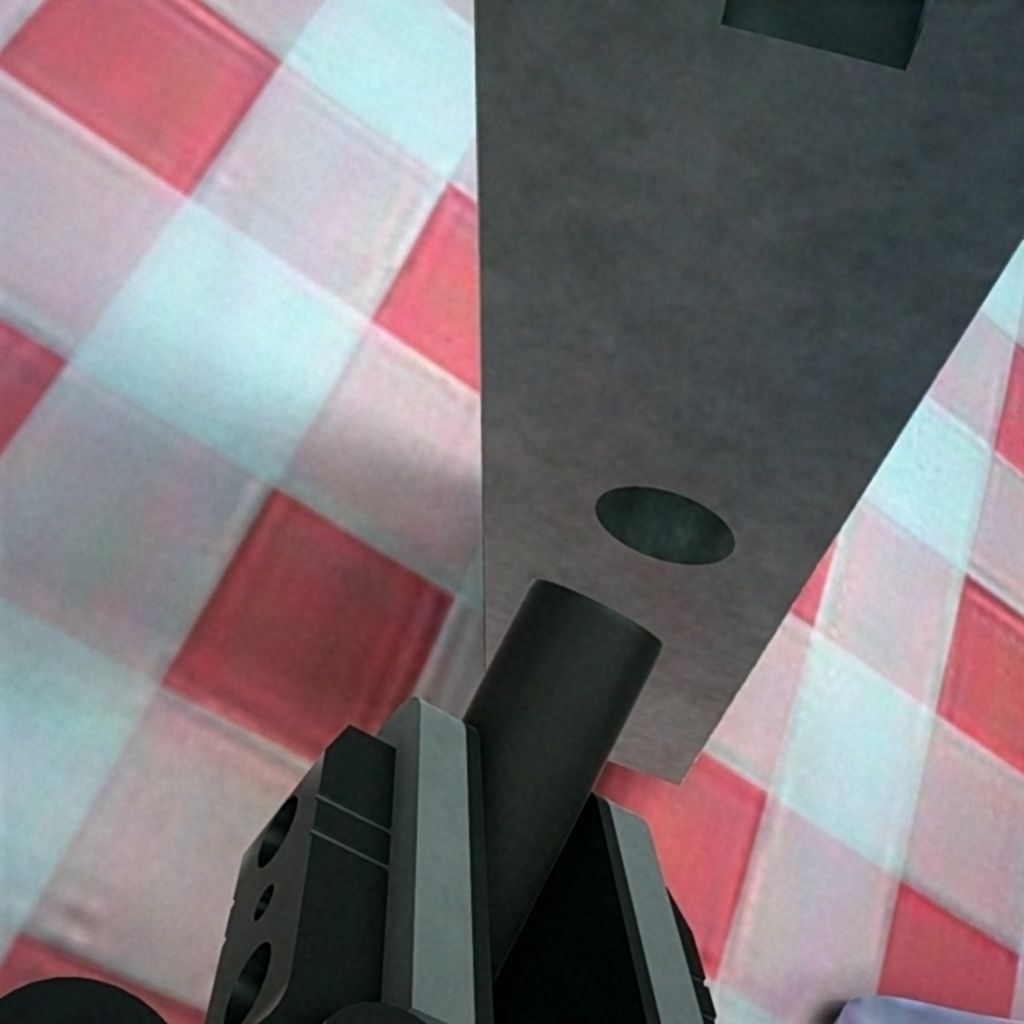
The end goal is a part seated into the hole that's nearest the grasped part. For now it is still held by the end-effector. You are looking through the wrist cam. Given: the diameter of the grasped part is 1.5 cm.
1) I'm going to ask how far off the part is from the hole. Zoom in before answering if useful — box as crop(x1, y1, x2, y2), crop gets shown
crop(310, 290, 880, 860)
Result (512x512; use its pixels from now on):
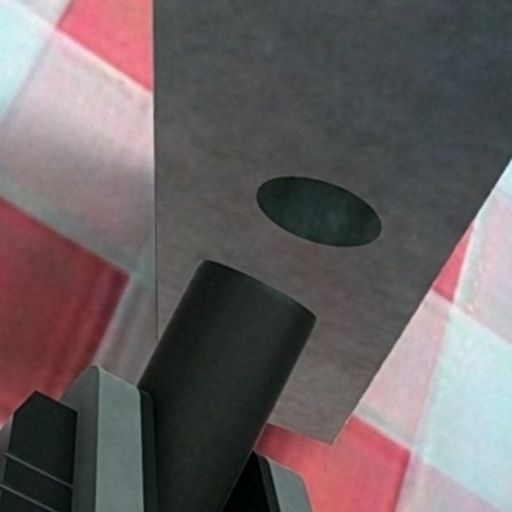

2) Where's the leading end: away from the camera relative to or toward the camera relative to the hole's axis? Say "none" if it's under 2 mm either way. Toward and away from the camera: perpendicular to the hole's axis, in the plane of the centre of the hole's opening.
toward

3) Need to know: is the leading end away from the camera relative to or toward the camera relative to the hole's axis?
toward
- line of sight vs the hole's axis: 62 degrees

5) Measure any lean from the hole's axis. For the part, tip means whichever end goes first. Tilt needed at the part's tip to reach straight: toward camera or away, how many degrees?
Away, 15°

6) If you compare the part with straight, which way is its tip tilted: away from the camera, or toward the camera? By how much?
Toward the camera, 15 degrees
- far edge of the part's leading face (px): (258, 300)
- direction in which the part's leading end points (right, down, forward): [0.46, -0.87, 0.18]
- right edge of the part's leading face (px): (318, 320)

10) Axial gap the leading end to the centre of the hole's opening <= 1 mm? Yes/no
no

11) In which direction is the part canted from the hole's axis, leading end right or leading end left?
right

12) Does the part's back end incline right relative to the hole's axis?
no

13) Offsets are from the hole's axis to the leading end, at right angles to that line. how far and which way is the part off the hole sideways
3.7 mm left

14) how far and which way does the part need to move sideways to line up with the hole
3.7 mm right
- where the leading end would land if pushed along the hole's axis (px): (294, 187)
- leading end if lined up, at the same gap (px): (284, 314)
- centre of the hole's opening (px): (317, 213)
